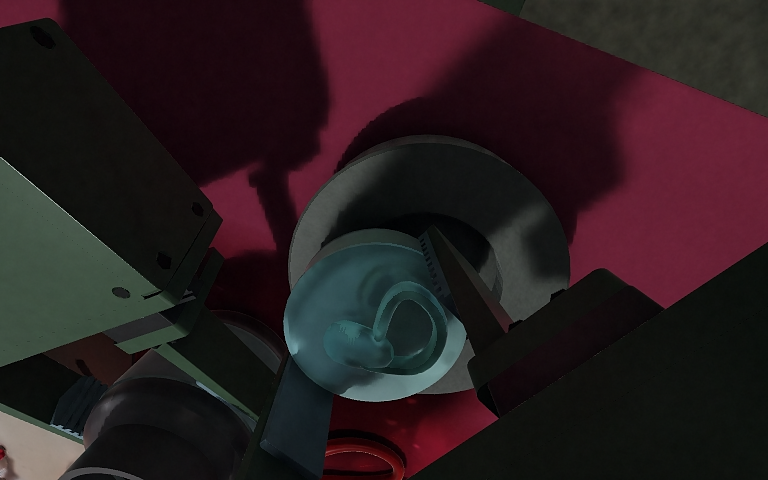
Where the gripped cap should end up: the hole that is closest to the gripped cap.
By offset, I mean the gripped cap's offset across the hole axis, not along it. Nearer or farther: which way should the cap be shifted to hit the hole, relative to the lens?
Nearer

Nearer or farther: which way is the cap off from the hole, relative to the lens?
Farther

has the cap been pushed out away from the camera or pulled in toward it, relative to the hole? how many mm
pushed out away from the camera, 5.3 mm

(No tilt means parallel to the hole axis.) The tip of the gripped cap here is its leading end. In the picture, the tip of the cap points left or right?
left

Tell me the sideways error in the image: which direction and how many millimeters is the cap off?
Left, 19.4 mm
